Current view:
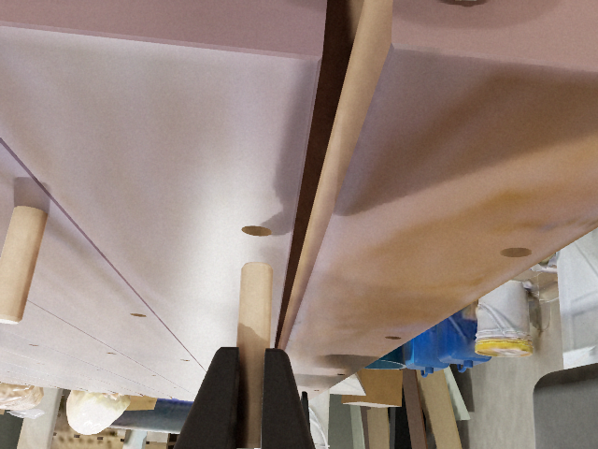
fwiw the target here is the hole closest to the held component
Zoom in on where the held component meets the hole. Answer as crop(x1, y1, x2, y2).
crop(120, 179, 390, 449)
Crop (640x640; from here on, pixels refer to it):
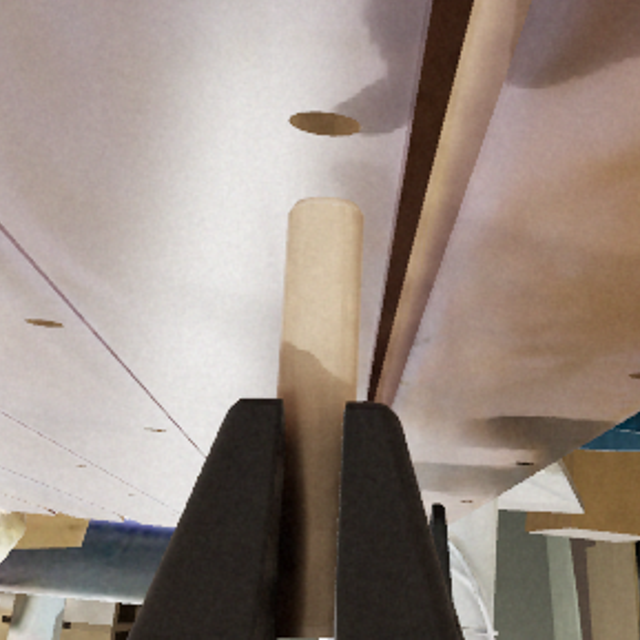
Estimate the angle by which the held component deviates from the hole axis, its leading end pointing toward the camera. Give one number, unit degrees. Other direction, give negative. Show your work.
If it were straight, the held component would be seen about 74° from end-on
It's seen about 73° from end-on
Its back end leans 74 - 73 = 1° toward the camera, so its leading end points away from the camera
Answer: -1
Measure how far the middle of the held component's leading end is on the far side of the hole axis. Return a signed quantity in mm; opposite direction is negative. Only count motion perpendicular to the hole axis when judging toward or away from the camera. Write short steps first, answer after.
Leading end at (326, 205), hole at (325, 124)
Gap along the axis ≈ 5.4 mm
Pushed straight in, it lands at (334, 137)
Its miss has a component of 12.4 px away from the camera
Scale that way ≈ 4.29 px/mm
Offset = 12.4 / 4.29 = 2.9 mm
Answer: 2.9
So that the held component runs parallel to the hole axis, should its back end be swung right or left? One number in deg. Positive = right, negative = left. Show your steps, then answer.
Leading end at (326, 205)
30 mm back along its center line: (304, 638)
If it were straight, that would be at (276, 636)
The difference has a component of 28.2 px right
At about 15.0 px/mm, that's 28.2 / 15.0 = 1.9 mm
Its back end leans asin(1.9 / 30) = 4° that way, so its leading end points left
Answer: -4
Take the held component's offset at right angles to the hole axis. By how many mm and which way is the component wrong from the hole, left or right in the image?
0.8 mm right
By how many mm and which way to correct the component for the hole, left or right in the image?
0.8 mm left
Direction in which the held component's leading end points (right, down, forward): [0.02, -0.93, 0.36]
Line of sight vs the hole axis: 71°
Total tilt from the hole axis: 4°
